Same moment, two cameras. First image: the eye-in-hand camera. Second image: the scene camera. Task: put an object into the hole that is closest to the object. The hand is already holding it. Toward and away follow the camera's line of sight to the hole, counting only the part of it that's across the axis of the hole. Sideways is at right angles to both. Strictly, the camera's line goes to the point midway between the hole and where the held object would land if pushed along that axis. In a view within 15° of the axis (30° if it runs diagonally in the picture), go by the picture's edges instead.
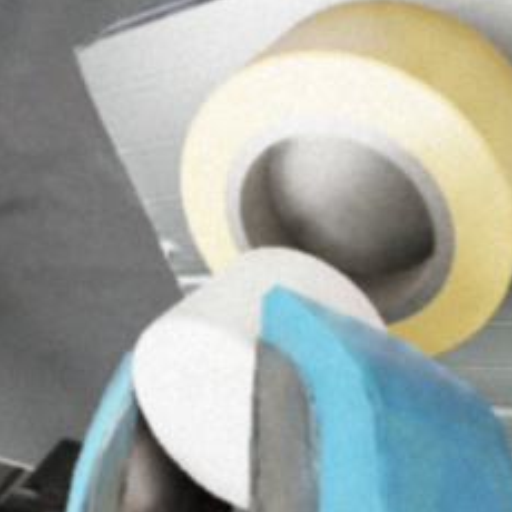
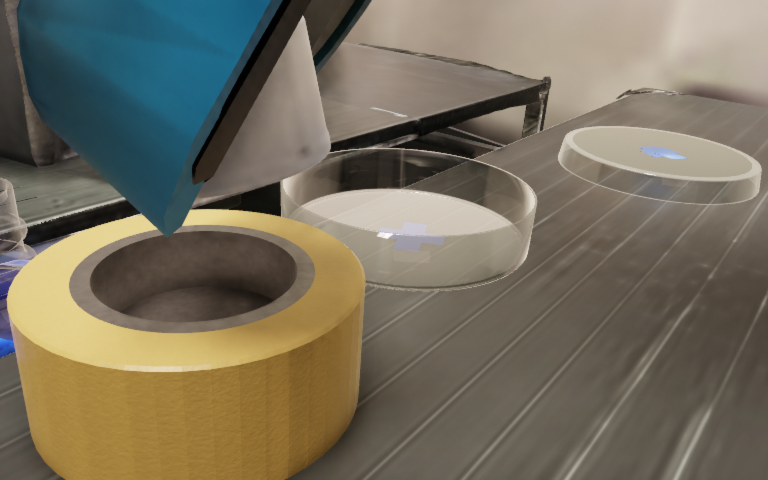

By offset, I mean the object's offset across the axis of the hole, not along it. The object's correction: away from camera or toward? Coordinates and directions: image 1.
Toward the camera.
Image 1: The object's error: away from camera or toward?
Away from the camera.
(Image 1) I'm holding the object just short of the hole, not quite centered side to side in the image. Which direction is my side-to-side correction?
Leftward.
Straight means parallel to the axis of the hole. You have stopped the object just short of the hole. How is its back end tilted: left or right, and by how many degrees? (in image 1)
Left, 11°
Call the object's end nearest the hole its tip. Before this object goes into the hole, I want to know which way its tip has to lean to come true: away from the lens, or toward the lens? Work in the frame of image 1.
Toward the lens
